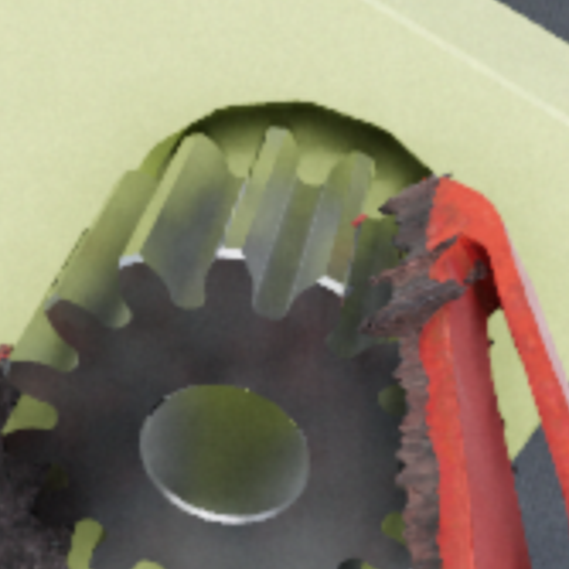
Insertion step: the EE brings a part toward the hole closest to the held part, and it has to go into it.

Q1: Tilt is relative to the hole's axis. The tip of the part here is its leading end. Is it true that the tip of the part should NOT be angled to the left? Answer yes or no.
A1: yes
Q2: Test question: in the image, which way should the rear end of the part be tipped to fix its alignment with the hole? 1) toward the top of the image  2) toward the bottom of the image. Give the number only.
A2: 1
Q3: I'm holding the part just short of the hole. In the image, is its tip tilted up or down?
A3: Up
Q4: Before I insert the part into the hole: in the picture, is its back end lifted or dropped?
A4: Dropped
